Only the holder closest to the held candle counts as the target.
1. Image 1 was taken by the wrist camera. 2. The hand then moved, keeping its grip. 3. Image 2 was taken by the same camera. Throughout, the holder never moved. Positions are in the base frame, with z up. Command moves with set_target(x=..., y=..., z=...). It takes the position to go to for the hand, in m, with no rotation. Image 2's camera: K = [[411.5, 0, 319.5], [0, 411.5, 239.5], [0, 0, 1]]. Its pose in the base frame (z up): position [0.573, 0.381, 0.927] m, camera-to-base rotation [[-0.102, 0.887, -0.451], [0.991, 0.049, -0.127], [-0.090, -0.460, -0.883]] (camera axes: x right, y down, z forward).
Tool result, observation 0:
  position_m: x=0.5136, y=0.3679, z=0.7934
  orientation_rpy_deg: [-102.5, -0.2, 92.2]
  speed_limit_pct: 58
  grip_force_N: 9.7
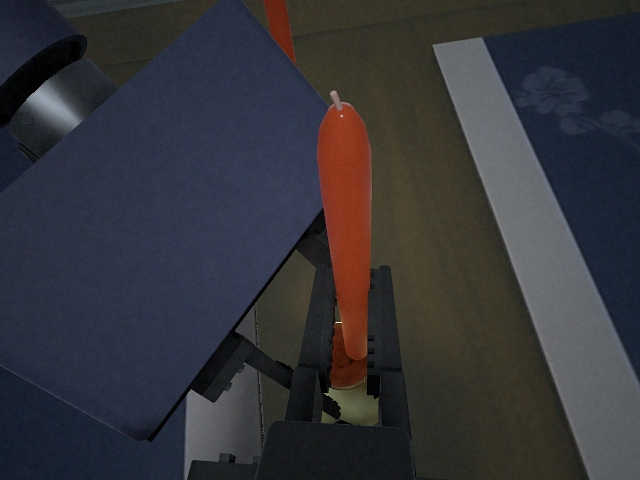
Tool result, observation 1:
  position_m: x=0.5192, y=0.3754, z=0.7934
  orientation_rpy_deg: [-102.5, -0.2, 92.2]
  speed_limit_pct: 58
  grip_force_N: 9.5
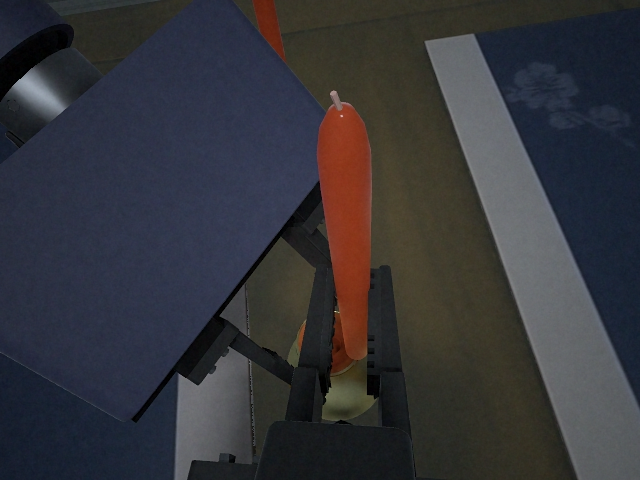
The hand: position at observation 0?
x=0.5136, y=0.3679, z=0.7934
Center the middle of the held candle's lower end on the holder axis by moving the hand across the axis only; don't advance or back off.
set_target(x=0.5163, y=0.3605, z=0.7934)
